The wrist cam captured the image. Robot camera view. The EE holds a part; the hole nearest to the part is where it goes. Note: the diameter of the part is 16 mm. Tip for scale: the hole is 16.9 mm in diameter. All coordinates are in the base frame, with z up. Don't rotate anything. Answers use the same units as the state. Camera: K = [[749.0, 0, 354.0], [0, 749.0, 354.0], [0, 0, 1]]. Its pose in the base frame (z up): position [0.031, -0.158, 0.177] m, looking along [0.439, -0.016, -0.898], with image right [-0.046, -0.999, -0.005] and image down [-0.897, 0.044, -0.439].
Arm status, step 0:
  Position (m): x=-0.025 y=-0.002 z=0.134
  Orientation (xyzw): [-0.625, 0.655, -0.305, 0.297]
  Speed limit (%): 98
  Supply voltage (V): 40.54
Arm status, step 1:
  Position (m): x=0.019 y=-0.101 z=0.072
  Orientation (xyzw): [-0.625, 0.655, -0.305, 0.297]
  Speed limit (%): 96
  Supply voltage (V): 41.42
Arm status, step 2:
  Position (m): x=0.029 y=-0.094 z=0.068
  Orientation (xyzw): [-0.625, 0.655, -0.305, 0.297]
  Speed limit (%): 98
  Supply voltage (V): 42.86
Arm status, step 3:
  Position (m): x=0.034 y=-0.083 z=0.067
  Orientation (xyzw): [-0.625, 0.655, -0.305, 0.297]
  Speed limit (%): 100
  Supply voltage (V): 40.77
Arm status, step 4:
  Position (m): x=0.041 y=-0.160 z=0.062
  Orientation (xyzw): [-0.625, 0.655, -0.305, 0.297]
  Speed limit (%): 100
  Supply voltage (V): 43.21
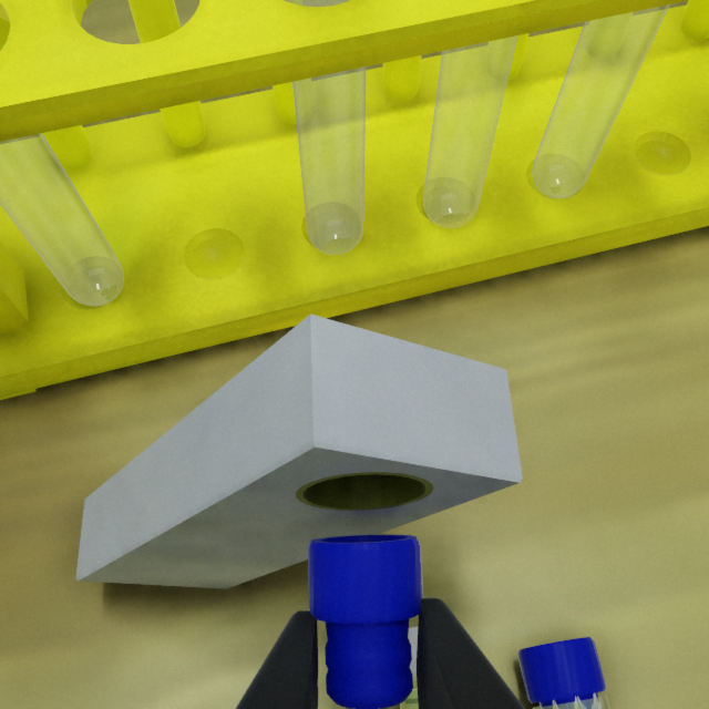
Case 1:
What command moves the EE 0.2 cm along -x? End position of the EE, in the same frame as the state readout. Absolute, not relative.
x=0.039 y=-0.160 z=0.062
